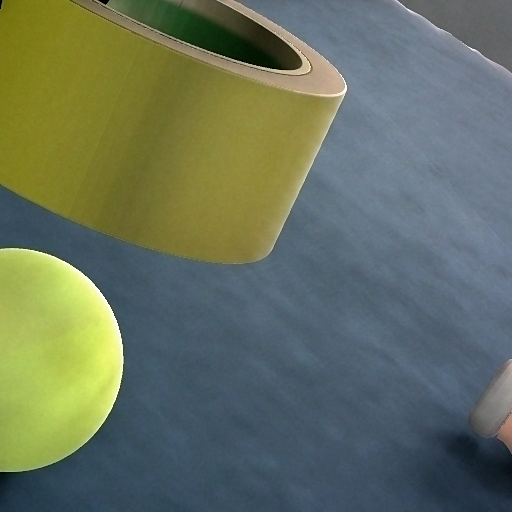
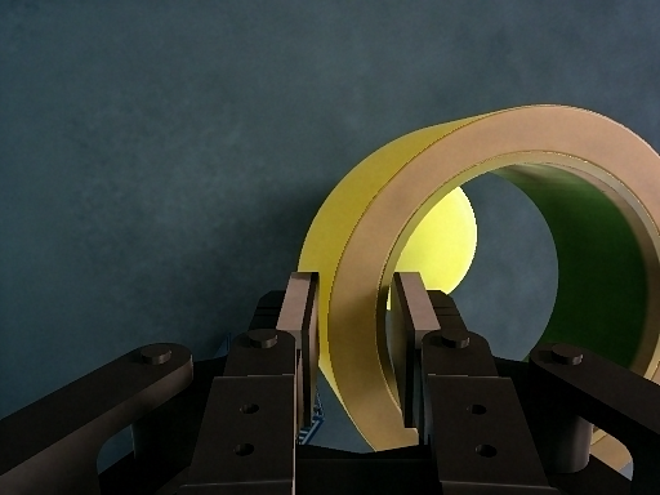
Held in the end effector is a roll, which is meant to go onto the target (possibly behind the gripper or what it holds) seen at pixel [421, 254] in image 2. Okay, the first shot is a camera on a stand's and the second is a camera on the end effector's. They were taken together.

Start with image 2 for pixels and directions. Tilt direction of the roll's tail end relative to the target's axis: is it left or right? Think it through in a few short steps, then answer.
Leading end at x=453, y=281
30 mm back along its center line: x=496, y=298
If it were straight, that would be at x=490, y=313
The difference has a component of 4.6 px right
At about 3.37 px/mm, that's 4.6 / 3.37 = 1.4 mm
Its tail end leans asin(1.4 / 30) = 3° that way, so its leading end points left
So: right

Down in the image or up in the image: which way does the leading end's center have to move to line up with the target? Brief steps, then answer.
Leading end at x=453, y=281, target at x=421, y=254
Gap along the axis ≈ 35.5 mm
Pushed straight on, it lands at x=421, y=252
Its miss has a component of 1.8 px up in the image
Scale that way ≈ 2.52 px/mm
Offset = 1.8 / 2.52 = 0.7 mm
So: down

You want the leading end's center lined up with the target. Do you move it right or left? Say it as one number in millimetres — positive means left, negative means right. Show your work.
Leading end at x=453, y=281, target at x=421, y=254
Gap along the axis ≈ 35.5 mm
Pushed straight on, it lands at x=421, y=252
Its miss has a component of 0.0 px right
Scale that way ≈ 2.52 px/mm
Offset = 0.0 / 2.52 = 0.0 mm
So: 0.0

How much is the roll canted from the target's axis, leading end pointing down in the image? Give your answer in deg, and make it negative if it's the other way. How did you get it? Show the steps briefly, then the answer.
Leading end at x=453, y=281
30 mm back along its center line: x=496, y=298
If it were straight, that would be at x=490, y=313
The difference has a component of 14.3 px up in the image
At about 3.36 px/mm, that's 14.3 / 3.36 = 4.3 mm
Its tail end leans asin(4.3 / 30) = 8° that way, so its leading end points down in the image
So: 8
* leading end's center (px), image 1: x=101, y=169
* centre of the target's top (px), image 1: x=53, y=272
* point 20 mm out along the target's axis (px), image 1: x=80, y=216
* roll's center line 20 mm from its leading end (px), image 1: x=129, y=104
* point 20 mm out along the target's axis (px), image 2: x=438, y=269
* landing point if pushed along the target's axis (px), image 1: x=52, y=271
